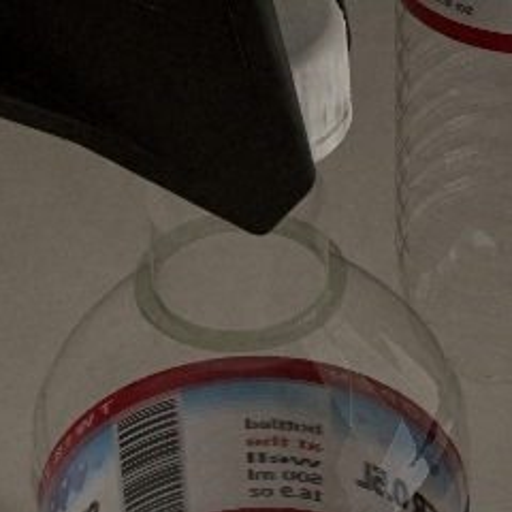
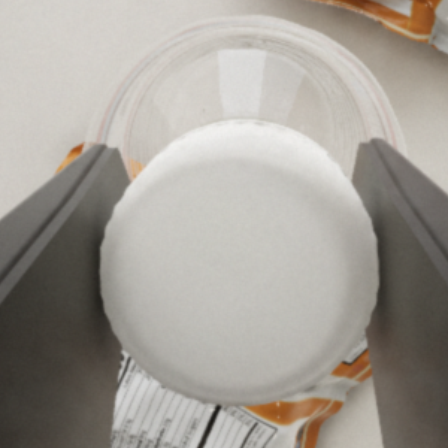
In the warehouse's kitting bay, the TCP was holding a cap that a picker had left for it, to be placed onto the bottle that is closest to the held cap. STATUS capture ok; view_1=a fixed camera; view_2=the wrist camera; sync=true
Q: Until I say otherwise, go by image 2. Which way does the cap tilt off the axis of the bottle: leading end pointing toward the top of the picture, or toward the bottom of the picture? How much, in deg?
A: 1.6° up
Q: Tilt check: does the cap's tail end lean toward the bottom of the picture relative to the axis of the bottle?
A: yes
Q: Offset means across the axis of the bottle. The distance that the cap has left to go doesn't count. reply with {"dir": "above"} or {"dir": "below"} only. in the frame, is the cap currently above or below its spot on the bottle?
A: {"dir": "above"}
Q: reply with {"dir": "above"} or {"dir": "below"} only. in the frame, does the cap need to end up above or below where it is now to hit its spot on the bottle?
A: {"dir": "below"}
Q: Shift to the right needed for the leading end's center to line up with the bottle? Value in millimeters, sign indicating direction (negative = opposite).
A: -0.3
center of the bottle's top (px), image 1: (240, 274)
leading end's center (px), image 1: (242, 118)
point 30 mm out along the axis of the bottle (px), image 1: (229, 95)
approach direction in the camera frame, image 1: [0.08, 0.74, 0.67]
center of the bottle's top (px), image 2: (243, 213)
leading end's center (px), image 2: (243, 242)
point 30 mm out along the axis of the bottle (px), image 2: (240, 262)
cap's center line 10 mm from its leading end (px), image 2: (241, 266)
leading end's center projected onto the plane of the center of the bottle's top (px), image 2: (245, 202)
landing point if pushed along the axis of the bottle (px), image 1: (251, 276)
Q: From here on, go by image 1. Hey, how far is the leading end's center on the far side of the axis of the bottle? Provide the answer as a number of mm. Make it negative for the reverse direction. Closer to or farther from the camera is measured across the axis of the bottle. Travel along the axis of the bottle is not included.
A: -0.7
